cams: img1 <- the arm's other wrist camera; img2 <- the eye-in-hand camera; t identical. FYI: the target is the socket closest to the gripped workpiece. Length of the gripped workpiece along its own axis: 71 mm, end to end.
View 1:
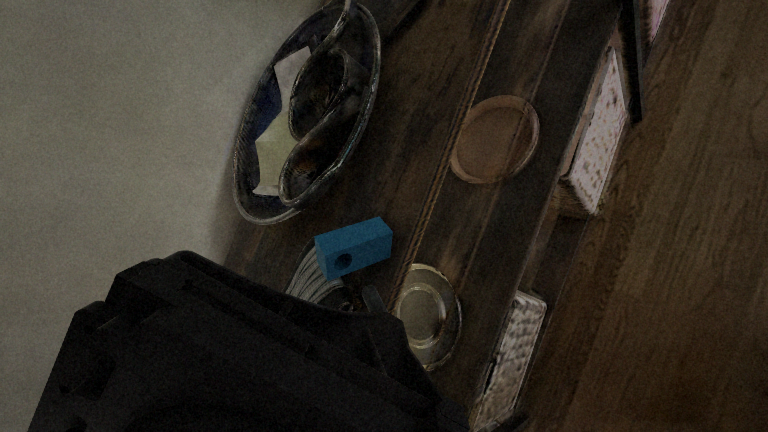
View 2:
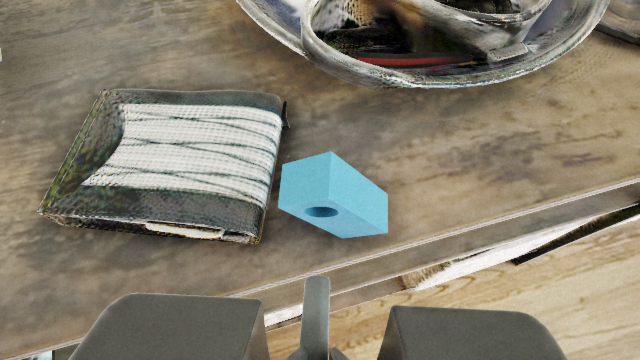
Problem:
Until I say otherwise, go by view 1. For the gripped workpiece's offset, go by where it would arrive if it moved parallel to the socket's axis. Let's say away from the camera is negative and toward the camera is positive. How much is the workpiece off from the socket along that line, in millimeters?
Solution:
-5 mm
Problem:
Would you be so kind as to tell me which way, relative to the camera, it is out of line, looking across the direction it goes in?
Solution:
Away from the camera
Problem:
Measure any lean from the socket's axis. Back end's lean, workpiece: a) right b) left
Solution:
b
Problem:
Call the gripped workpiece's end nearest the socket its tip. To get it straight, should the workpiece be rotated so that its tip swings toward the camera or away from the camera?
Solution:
Toward the camera
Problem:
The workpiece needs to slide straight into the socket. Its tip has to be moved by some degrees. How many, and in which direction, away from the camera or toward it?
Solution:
8.3 degrees, toward the camera.
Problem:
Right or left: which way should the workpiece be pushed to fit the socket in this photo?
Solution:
It should be pushed to the left.
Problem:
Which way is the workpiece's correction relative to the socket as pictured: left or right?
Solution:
Left
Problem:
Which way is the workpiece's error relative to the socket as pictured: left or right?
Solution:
Right
